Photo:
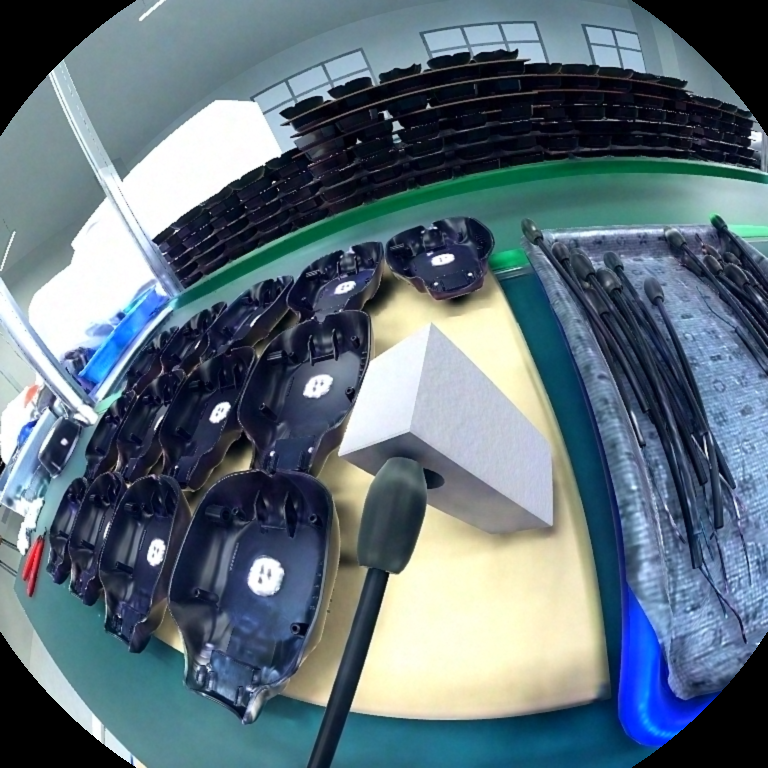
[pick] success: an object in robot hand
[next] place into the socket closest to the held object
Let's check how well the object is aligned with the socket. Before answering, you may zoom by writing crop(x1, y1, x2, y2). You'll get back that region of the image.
crop(220, 320, 560, 660)
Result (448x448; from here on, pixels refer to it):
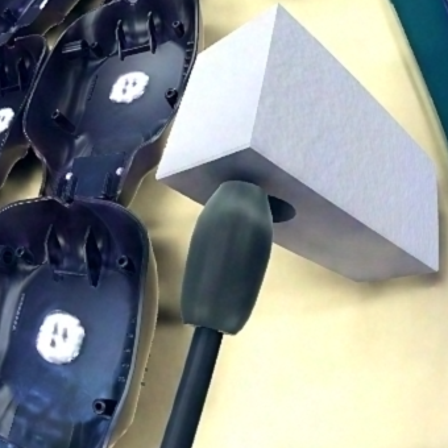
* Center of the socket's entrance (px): [260, 208]
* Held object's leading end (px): [243, 191]
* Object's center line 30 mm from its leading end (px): [206, 346]
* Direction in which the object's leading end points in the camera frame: [0.23, -0.77, 0.60]
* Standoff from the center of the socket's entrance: 2 mm
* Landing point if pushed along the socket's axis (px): [245, 183]
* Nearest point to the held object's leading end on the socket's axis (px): [258, 216]

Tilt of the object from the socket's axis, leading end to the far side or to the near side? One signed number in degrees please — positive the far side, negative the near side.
-1

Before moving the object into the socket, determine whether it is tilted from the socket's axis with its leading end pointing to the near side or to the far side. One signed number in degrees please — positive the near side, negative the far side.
1

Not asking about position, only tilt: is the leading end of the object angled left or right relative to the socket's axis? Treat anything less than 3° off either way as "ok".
ok

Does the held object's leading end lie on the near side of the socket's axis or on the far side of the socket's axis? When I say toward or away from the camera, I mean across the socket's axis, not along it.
Near side

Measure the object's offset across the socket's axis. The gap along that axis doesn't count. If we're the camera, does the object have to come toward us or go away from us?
away from us

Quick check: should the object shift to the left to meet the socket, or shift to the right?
It should shift to the right.

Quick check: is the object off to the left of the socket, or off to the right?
It's off to the left.
